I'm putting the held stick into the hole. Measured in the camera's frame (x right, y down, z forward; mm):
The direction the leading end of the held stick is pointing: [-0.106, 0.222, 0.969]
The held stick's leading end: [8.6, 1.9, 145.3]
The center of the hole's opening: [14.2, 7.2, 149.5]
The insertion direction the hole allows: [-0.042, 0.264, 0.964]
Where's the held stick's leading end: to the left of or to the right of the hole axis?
left
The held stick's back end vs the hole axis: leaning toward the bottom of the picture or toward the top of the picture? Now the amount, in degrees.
down, 2°
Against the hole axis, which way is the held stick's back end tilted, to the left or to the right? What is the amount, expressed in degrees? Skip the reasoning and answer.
right, 4°
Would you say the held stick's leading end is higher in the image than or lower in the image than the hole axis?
higher
